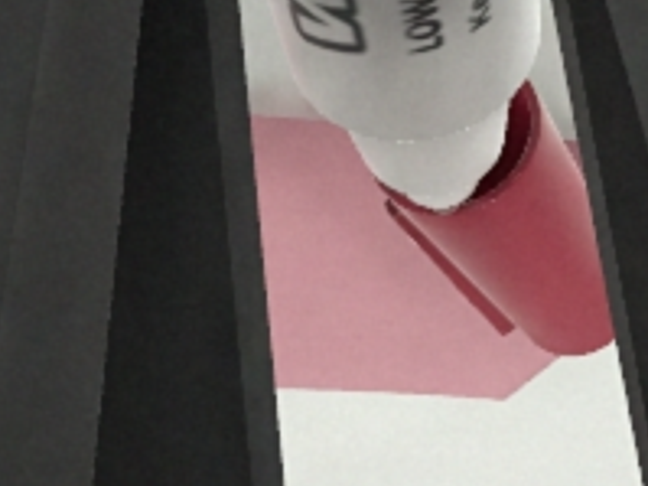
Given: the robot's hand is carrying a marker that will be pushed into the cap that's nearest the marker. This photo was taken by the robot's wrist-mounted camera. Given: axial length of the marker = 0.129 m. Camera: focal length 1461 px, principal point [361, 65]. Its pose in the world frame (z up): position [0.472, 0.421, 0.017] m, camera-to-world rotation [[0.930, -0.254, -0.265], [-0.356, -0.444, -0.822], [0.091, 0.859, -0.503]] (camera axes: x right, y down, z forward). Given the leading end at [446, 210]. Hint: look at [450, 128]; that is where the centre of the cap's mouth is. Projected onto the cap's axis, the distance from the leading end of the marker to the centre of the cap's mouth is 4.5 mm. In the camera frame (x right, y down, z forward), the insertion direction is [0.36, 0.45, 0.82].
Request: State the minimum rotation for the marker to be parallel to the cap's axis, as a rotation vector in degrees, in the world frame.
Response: [3, 0, 13]
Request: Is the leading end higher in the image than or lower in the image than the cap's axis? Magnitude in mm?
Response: 9.3 mm lower
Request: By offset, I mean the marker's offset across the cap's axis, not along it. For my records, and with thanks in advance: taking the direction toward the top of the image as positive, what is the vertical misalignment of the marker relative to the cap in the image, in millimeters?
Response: -9.3 mm
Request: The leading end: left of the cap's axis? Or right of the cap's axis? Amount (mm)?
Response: 0.8 mm right
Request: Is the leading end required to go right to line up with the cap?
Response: No
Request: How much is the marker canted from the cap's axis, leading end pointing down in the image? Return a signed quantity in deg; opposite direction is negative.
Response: 4
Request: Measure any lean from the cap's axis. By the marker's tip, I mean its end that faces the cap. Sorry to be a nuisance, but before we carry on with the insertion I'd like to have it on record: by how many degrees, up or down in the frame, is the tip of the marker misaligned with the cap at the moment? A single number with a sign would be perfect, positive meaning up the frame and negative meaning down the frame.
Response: -4°
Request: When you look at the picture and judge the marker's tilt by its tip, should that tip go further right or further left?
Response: The tip should go further right.
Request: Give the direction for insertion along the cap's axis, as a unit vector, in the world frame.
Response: [0.00, -1.00, 0.01]
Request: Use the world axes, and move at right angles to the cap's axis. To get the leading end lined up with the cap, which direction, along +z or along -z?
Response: -z
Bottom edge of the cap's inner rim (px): [453, 204]
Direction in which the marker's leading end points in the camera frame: [0.13, 0.53, 0.83]
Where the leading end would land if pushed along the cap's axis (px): [463, 230]
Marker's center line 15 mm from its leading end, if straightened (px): [380, 131]
